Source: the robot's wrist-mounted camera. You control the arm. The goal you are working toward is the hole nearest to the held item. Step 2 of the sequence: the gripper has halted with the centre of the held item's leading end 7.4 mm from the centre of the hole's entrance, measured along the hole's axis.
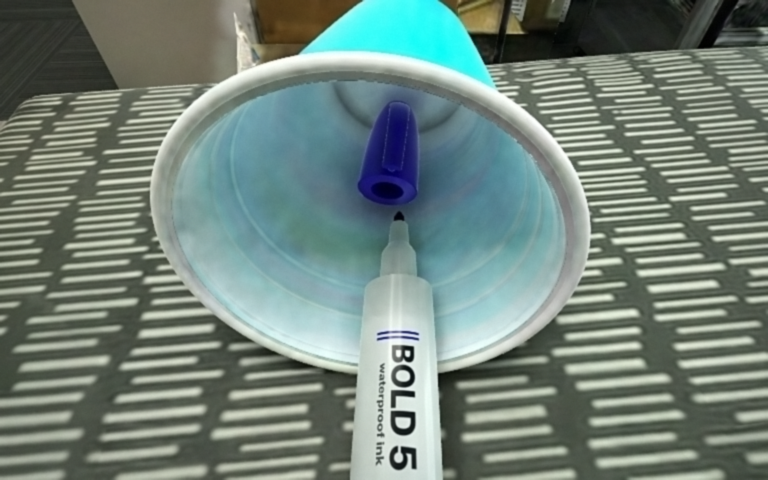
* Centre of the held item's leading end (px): (399, 211)
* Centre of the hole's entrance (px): (387, 190)
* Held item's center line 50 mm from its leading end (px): (398, 320)
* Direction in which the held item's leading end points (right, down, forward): [0.03, -0.67, 0.74]
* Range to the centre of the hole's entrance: 16.6 cm
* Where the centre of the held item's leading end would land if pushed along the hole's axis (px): (400, 197)
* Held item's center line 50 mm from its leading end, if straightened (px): (386, 335)

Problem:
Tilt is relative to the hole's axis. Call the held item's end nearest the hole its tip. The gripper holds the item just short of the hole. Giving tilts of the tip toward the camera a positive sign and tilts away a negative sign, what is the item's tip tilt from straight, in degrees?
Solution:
-10°

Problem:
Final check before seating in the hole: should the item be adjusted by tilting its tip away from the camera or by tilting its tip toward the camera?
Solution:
It should be adjusted by tilting its tip 10° toward the camera.

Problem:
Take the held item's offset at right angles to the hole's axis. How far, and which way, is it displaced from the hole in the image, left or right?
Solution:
5.3 mm right

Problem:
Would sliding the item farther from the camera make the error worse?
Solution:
Yes

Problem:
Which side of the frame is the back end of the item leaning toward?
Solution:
Right

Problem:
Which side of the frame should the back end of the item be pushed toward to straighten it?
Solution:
Left
